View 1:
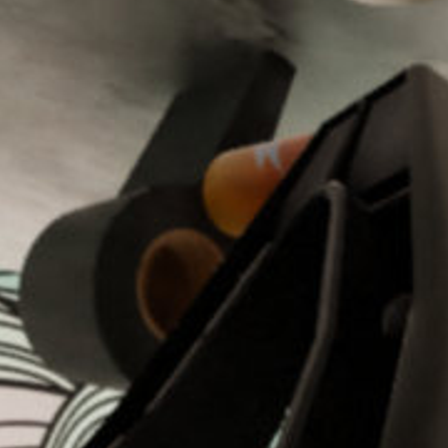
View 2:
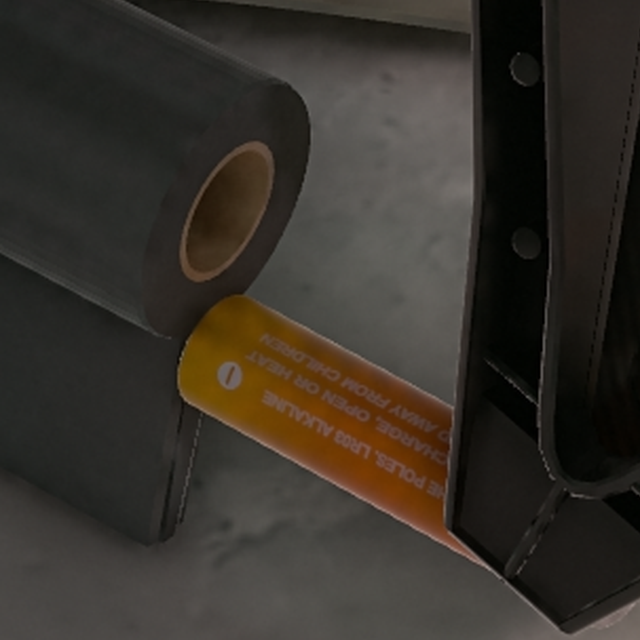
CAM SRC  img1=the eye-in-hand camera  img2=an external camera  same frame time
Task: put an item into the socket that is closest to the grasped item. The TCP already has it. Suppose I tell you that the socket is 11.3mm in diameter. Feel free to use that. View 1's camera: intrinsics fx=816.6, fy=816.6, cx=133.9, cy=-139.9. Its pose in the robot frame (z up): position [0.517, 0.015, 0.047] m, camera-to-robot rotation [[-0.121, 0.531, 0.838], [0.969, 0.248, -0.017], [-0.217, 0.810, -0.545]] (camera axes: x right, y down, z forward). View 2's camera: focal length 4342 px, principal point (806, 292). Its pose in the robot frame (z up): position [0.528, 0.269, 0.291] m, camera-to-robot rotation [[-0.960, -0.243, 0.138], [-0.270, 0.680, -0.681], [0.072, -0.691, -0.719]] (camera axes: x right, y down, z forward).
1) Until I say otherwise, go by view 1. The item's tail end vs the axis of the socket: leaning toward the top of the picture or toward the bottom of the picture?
Down
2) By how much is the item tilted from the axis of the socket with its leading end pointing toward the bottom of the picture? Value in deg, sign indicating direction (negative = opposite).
-2.0
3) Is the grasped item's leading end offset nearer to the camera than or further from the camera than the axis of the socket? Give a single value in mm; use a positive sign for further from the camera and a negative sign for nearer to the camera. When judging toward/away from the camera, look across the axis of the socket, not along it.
8
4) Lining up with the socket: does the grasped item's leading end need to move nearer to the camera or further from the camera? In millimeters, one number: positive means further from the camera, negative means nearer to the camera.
-8
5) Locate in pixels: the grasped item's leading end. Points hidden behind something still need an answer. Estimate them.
(235, 193)
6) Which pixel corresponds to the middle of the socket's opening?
(185, 287)
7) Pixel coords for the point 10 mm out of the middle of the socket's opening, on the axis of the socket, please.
(224, 285)
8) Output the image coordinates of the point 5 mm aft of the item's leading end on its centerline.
(255, 190)
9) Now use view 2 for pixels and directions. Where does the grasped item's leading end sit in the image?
(210, 345)
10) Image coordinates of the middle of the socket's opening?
(227, 211)
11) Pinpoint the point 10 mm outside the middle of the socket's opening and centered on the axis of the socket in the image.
(325, 262)
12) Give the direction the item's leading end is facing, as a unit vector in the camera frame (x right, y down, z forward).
[-0.83, -0.42, 0.36]
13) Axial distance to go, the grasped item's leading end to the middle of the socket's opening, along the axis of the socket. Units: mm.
1 mm
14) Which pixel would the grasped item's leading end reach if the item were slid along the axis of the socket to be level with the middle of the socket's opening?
(200, 340)
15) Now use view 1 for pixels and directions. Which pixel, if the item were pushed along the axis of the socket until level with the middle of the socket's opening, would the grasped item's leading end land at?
(231, 194)
